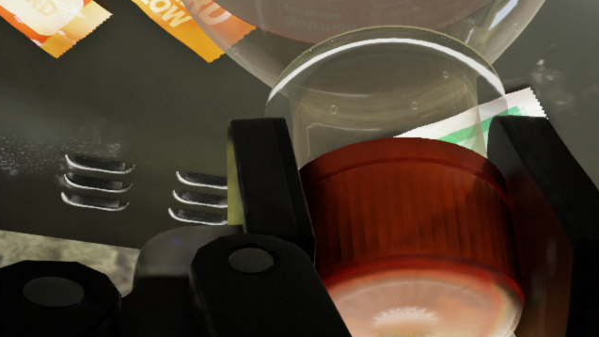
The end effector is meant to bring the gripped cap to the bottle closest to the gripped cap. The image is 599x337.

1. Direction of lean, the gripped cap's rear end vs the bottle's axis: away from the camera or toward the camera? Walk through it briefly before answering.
If it were straight, the gripped cap would be seen about 47° from end-on
It's seen about 56° from end-on
Its rear end leans 56 - 47 = 9° away from the camera, so its leading end points toward the camera
Answer: Away

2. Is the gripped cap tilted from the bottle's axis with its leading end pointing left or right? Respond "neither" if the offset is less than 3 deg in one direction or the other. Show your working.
Leading end at x=390, y=207
10 mm back along its center line: x=398, y=275
If it were straight, that would be at x=397, y=267
The difference has a component of 0.5 px right
At about 8.28 px/mm, that's 0.5 / 8.28 = 0.1 mm
Its rear end leans asin(0.1 / 10) = 1° that way, so its leading end points left
Answer: neither
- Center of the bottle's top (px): x=385, y=126
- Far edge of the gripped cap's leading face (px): x=397, y=267
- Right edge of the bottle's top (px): x=509, y=113
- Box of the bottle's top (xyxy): [264, 33, 508, 209]
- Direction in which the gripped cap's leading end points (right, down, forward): [0.00, -0.77, 0.63]

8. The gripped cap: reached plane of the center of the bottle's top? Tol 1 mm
No
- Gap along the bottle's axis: 14.8 mm
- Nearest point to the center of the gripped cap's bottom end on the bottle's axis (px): x=394, y=206
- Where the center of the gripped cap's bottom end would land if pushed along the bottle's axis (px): x=381, y=127
